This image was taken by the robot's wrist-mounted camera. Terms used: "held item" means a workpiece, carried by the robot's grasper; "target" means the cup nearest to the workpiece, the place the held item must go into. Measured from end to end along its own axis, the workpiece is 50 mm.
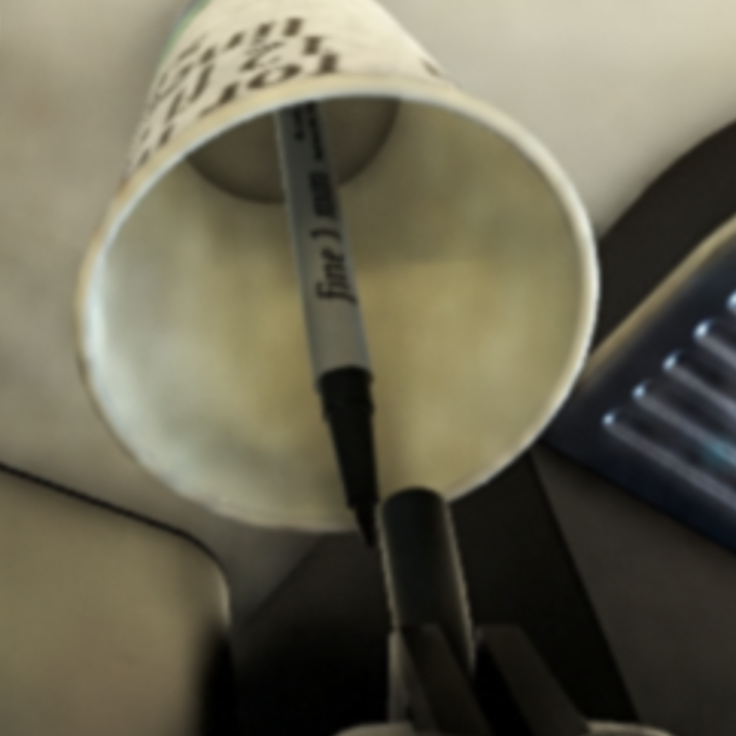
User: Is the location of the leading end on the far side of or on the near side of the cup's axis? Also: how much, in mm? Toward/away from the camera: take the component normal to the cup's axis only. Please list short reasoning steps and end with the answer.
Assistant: Leading end at (413, 513), cup at (336, 340)
Gap along the axis ≈ 19.6 mm
Pushed straight in, it lands at (394, 444)
Its miss has a component of 114.7 px to the far side
Scale that way ≈ 4.6 px/mm
Offset = 114.7 / 4.6 = 24.9 mm
Answer: 24.9 mm to the far side

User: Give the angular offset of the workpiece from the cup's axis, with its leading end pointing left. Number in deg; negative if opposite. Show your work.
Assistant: Leading end at (413, 513)
20 mm back along its center line: (428, 597)
If it were straight, that would be at (435, 595)
The difference has a component of 7.3 px left
At about 6.4 px/mm, that's 7.3 / 6.4 = 1.1 mm
Its back end leans asin(1.1 / 20) = 3° that way, so its leading end points right
Answer: -3
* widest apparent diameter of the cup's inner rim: 496 px
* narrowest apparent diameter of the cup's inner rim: 419 px
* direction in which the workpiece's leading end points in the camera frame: [-0.01, -0.67, 0.74]
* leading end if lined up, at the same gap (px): (352, 407)
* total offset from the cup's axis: 25.5 mm
